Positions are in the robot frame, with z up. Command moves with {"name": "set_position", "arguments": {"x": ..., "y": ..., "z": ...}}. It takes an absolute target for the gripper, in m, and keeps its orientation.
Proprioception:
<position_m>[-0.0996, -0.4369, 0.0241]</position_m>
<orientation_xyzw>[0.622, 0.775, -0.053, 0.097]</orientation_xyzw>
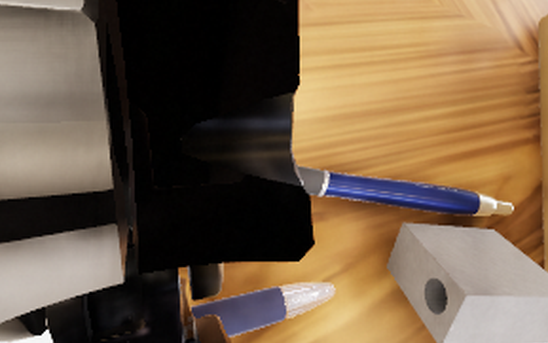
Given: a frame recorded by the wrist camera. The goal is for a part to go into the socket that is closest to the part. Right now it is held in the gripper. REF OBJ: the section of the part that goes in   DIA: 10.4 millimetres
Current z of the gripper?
0.0241 m
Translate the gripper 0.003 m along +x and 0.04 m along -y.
{"name": "set_position", "arguments": {"x": -0.0966, "y": -0.4769, "z": 0.0241}}
